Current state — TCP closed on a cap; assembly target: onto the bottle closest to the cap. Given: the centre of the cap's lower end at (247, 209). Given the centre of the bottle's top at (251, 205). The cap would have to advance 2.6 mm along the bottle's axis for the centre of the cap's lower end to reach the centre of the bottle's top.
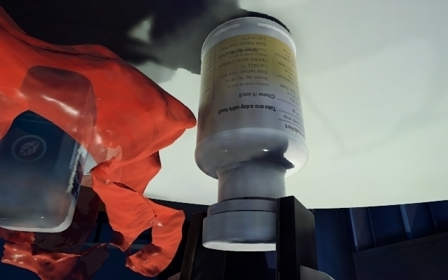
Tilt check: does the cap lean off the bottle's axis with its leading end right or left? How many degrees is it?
0 degrees

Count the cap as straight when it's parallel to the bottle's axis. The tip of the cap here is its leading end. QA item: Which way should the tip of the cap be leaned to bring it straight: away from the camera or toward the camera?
The tip should be leaned 2° toward the camera.

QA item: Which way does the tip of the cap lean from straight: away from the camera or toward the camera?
The tip leans 2° away from the camera.

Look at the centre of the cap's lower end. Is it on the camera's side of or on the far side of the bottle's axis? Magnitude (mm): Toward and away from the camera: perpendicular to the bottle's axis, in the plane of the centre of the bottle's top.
1.8 mm to the camera's side

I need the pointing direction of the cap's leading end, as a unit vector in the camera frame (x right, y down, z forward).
[0.01, -0.89, 0.46]

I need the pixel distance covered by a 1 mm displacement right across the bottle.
2.2

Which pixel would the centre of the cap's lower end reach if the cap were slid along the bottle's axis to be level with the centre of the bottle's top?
(247, 204)
